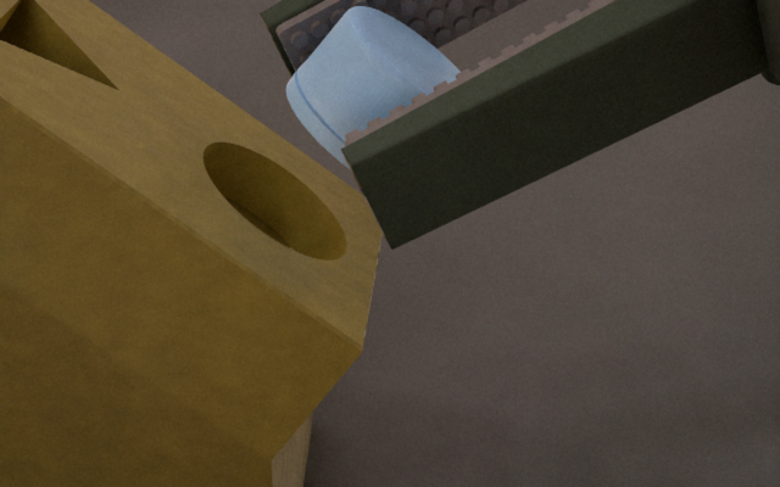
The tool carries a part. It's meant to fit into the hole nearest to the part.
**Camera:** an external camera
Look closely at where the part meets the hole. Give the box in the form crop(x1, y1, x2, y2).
crop(90, 0, 520, 430)
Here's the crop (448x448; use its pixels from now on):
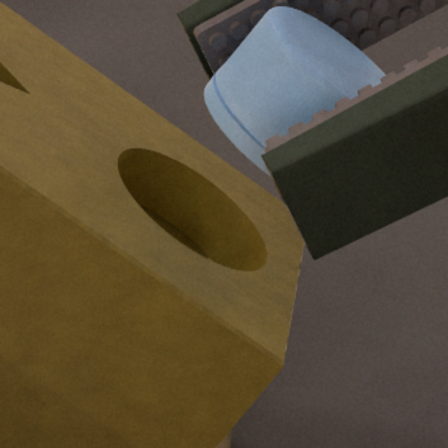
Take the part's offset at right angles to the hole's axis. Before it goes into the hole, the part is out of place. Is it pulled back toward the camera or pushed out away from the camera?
Pulled back
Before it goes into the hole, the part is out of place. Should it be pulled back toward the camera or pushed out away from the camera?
Pushed out
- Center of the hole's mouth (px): (193, 208)
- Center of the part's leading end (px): (276, 144)
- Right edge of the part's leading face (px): (346, 202)
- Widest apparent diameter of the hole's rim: 182 px
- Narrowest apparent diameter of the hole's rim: 66 px
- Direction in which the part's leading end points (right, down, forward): [-0.61, 0.71, 0.34]
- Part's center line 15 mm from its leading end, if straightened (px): (328, 78)
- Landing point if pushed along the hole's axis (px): (210, 228)
